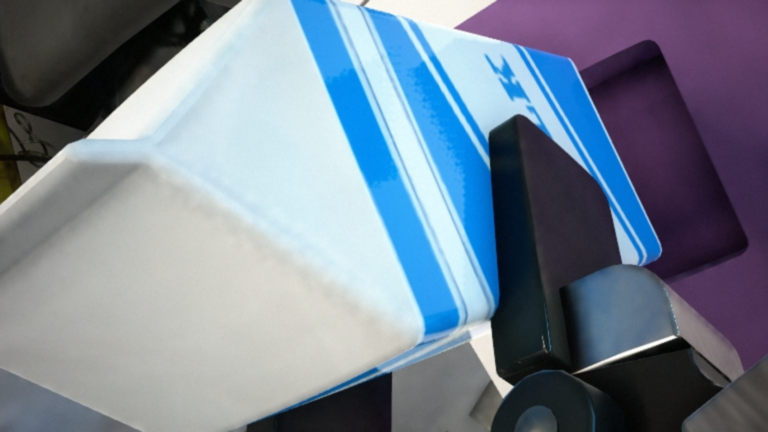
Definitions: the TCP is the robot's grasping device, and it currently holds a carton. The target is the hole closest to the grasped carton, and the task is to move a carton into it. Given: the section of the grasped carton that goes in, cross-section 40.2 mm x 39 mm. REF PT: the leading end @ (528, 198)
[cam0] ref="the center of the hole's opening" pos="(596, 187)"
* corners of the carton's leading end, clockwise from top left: (413, 152), (573, 55), (668, 253), (488, 330)
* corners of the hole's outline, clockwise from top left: (466, 132), (652, 31), (754, 254), (547, 327)
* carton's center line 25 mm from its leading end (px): (462, 205)
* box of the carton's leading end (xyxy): [413, 55, 668, 330]
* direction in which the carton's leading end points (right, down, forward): [0.57, -0.06, 0.82]
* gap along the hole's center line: 19 mm
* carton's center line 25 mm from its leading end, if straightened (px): (463, 211)
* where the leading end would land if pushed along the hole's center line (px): (568, 190)

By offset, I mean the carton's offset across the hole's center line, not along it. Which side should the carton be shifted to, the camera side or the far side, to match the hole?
The camera side, 6 mm.

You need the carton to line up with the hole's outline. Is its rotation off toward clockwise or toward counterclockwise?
It's off toward counterclockwise.

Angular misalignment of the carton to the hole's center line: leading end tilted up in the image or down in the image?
down

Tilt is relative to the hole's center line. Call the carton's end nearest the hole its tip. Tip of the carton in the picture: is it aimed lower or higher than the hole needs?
lower
